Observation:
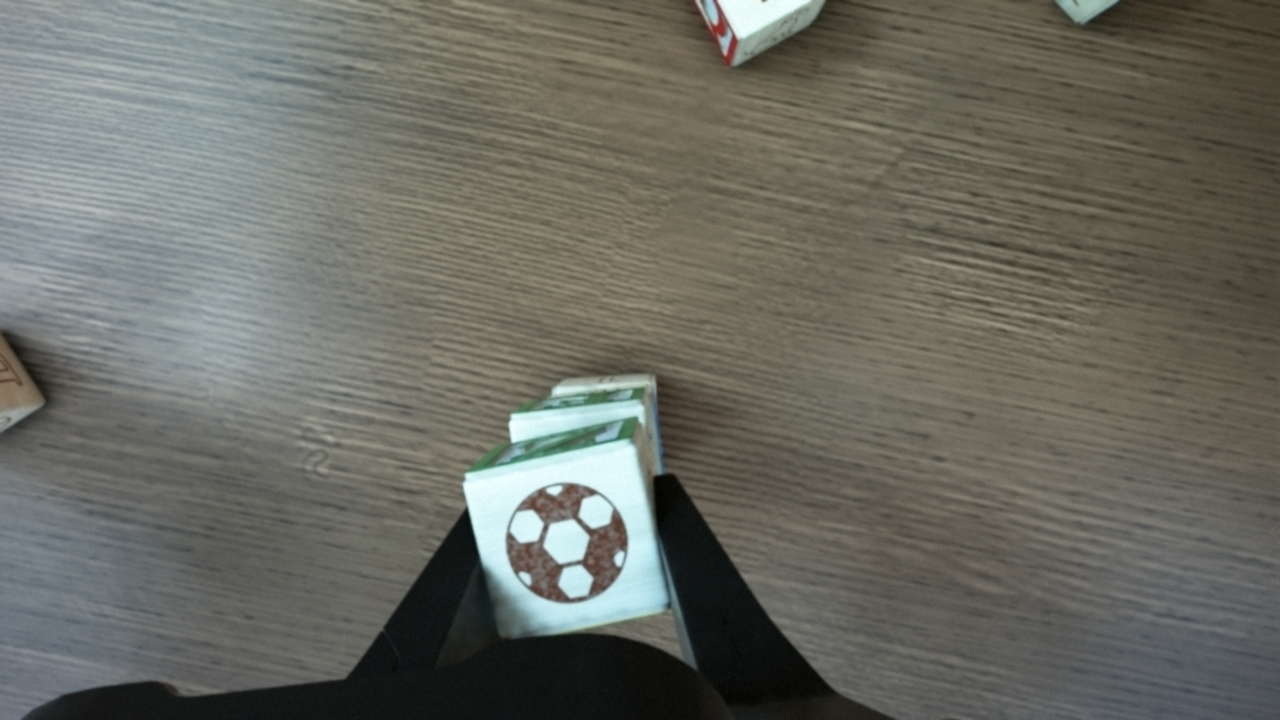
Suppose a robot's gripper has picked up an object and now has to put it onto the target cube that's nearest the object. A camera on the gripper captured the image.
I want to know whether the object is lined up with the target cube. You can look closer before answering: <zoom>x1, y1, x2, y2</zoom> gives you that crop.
<zoom>480, 320, 800, 640</zoom>
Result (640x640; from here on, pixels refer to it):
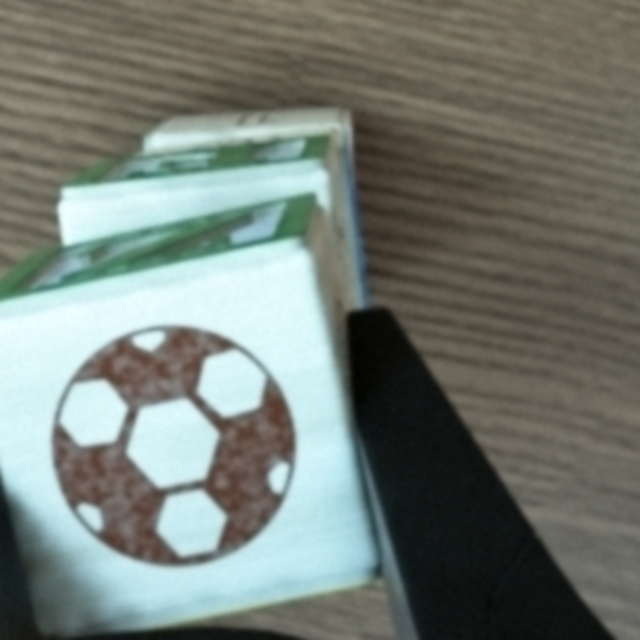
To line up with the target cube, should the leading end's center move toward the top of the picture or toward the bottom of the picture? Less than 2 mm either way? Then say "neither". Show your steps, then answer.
Leading end at (208, 364), target cube at (208, 309)
Gap along the axis ≈ 14.0 mm
Pushed straight on, it lands at (219, 335)
Its miss has a component of 26.1 px toward the bottom of the picture
Scale that way ≈ 9.22 px/mm
Offset = 26.1 / 9.22 = 2.8 mm
Answer: up
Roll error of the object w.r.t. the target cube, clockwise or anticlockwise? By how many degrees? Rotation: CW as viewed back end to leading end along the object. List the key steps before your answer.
Across its leading end, its midline runs from (64, 395) to (354, 333)
Matched to the target cube, that would run from (62, 381) to (356, 348)
So it's rolled about 6° anticlockwise
Answer: 6 degrees anticlockwise
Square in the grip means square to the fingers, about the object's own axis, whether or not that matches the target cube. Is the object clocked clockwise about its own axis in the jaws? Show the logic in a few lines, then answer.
Across its leading end, its midline runs from (64, 395) to (354, 333)
Square in the fingers, that would run from (62, 382) to (356, 347)
So it's rolled about 5° anticlockwise
Answer: no
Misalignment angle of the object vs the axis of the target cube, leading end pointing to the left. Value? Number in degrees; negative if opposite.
-1
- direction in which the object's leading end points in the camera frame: [0.04, -0.06, 1.00]
